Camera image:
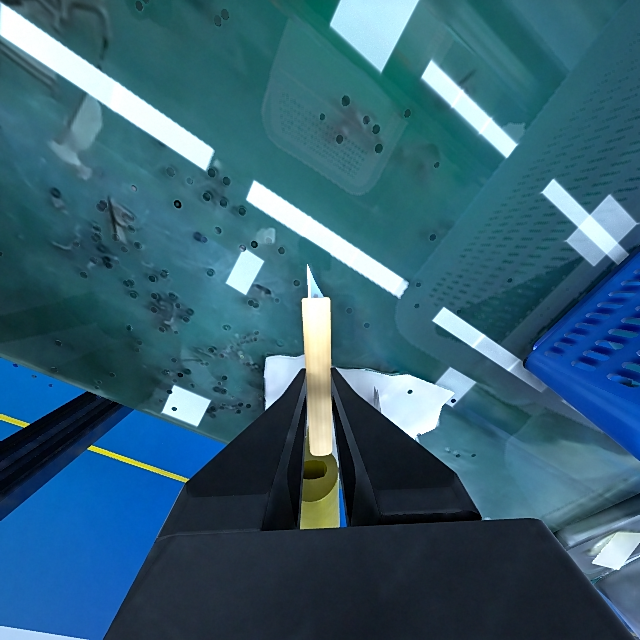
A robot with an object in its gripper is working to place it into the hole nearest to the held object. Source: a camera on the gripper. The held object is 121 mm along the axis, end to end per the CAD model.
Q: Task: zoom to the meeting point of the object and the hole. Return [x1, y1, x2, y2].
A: [270, 380, 400, 510]
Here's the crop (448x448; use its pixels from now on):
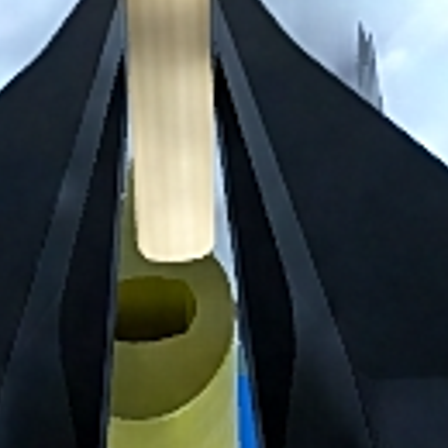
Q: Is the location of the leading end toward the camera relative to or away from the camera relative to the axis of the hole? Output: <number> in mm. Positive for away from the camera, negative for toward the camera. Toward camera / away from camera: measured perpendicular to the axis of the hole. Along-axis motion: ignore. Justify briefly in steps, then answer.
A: Leading end at [176, 249], hole at [143, 308]
Gap along the axis ≈ 11.5 mm
Pushed straight in, it lands at [179, 290]
Its miss has a component of 12.5 px away from the camera
Scale that way ≈ 5.39 px/mm
Offset = 12.5 / 5.39 = 2.3 mm
So: +2.3
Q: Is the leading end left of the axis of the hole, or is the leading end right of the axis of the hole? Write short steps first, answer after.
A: Leading end at [176, 249], hole at [143, 308]
Gap along the axis ≈ 11.5 mm
Pushed straight in, it lands at [179, 290]
Its miss has a component of 36.6 px right
Scale that way ≈ 5.09 px/mm
Offset = 36.6 / 5.09 = 7.2 mm
So: right
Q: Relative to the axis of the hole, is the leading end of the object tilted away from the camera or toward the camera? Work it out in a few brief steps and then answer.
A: Leading end at [176, 249]
50 mm back along its center line: [168, 19]
If it were straight, that would be at [162, 35]
The difference has a component of 16.0 px away from the camera
At about 3.85 px/mm, that's 16.0 / 3.85 = 4.2 mm
Its tail end leans asin(4.2 / 50) = 5° that way, so its leading end points toward the camera
So: toward
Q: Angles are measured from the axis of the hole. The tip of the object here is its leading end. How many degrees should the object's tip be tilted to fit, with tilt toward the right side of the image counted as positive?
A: 2°
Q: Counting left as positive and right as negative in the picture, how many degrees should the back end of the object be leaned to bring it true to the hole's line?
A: 2°
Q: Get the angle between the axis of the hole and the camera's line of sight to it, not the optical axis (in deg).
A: 33°
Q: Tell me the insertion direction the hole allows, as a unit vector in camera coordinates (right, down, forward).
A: [0.05, 0.95, 0.32]
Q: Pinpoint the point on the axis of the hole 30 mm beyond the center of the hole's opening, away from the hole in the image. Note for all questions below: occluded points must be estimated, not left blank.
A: [133, 193]
